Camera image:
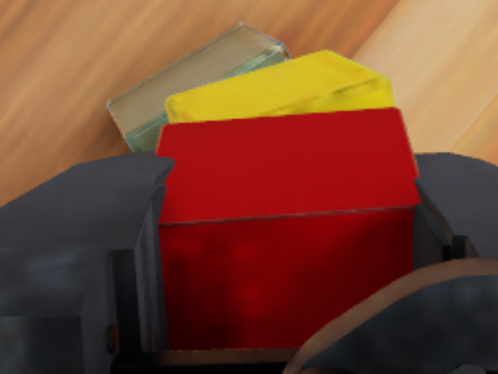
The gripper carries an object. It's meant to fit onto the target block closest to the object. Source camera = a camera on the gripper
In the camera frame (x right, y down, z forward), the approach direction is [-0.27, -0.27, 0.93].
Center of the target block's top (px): (320, 201)
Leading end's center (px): (289, 216)
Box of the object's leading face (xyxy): [161, 105, 407, 318]
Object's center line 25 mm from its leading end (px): (290, 317)
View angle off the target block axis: 24°
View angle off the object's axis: 26°
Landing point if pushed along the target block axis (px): (263, 189)
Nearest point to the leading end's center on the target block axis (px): (350, 228)
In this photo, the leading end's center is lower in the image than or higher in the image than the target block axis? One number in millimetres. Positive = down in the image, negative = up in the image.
-2.3
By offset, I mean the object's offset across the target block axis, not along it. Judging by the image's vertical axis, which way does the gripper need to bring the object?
Down
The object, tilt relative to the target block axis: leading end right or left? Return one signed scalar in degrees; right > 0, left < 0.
15
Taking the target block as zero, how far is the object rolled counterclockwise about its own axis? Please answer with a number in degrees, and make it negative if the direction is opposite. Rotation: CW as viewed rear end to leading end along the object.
-8
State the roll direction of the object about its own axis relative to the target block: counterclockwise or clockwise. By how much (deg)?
Clockwise, 8°
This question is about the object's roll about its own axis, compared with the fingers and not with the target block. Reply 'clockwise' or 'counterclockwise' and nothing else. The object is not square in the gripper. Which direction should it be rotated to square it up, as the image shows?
clockwise
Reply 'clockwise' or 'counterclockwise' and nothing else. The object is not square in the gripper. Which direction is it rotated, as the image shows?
counterclockwise
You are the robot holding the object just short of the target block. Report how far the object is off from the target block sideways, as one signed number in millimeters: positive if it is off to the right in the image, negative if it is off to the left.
-8.3 mm
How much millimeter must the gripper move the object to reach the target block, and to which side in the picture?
8.3 mm to the right
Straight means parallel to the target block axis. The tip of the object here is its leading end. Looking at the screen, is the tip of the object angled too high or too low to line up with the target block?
Too high
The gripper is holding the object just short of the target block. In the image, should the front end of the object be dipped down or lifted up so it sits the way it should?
down
